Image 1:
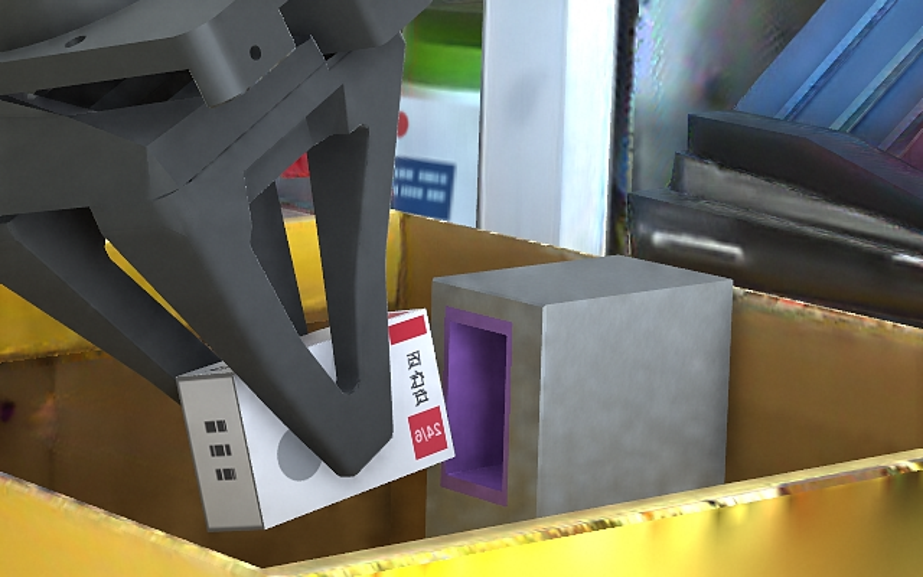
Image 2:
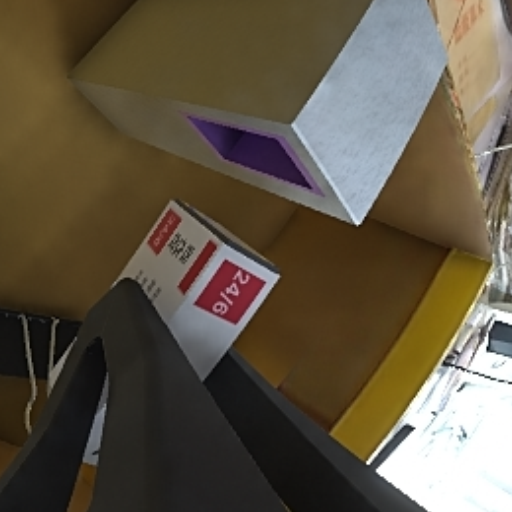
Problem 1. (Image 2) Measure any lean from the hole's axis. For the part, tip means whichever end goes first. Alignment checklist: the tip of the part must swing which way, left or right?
right
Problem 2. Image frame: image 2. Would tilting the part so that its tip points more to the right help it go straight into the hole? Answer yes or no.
yes
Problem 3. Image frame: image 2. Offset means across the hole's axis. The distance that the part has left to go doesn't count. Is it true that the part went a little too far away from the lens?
No
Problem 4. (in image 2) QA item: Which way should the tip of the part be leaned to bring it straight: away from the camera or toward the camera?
The tip should be leaned 10° away from the camera.
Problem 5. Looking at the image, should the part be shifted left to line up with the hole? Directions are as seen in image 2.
Yes
